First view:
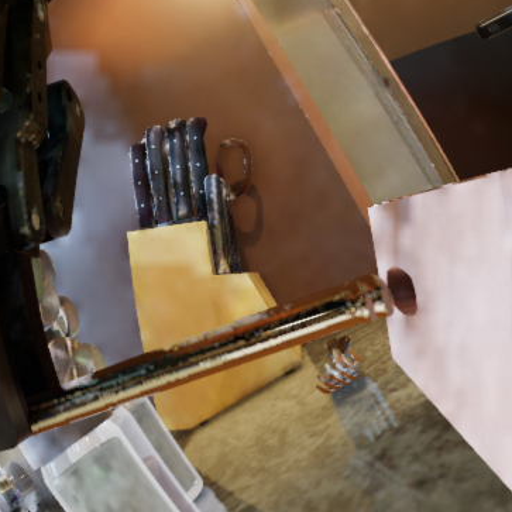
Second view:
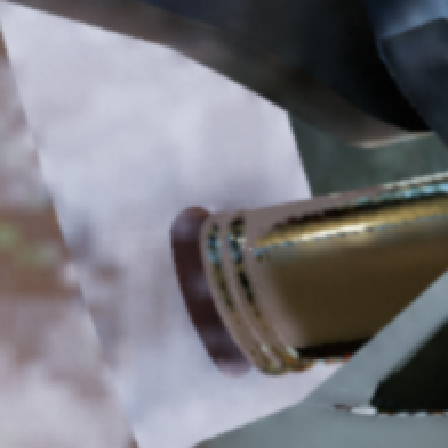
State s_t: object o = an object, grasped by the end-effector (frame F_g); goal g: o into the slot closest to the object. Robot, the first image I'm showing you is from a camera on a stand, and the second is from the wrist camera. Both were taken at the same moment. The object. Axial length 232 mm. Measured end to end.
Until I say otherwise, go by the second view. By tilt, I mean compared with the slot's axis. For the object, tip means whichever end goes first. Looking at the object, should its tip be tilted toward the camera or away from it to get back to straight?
away

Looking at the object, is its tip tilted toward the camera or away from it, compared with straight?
toward

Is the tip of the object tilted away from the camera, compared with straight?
No

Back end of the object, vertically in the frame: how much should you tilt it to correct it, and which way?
8.2°, down
